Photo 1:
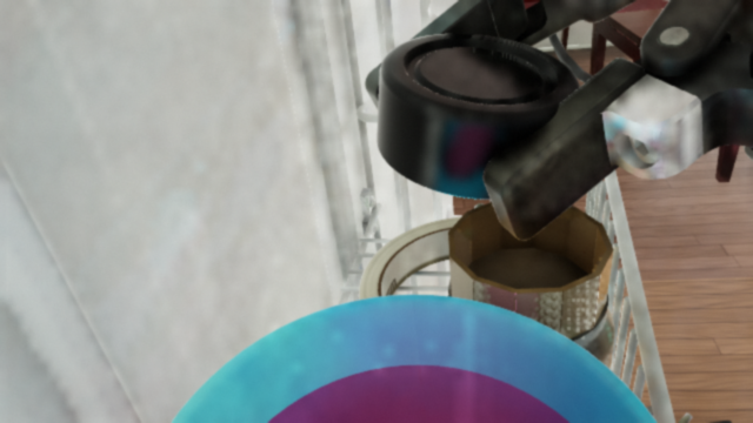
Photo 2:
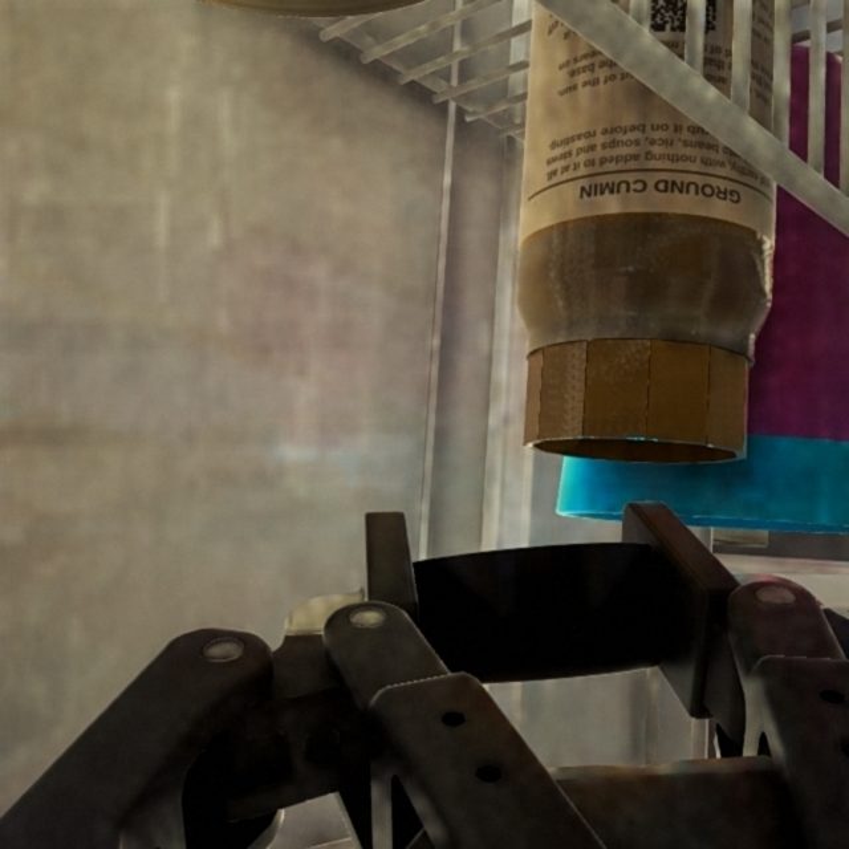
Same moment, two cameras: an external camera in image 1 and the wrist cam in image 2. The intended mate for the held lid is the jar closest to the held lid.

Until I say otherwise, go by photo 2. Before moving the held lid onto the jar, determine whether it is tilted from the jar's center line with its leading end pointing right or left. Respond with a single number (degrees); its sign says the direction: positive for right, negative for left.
-10
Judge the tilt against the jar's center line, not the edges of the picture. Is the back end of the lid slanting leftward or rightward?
It slants rightward.
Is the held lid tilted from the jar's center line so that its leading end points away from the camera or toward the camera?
away
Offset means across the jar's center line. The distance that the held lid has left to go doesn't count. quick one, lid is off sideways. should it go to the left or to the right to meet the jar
to the right
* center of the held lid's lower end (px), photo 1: (467, 145)
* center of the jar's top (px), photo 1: (527, 240)
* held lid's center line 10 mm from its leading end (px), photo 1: (474, 107)
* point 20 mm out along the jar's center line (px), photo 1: (529, 166)
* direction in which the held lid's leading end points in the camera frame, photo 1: [-0.05, 0.79, 0.61]
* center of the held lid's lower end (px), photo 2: (523, 557)
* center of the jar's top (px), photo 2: (634, 452)
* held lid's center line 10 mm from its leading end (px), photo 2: (529, 615)
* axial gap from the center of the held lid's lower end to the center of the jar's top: 20 mm
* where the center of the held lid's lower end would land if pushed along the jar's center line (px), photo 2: (530, 446)
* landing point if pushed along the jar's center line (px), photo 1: (470, 212)
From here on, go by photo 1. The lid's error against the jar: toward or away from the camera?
Away
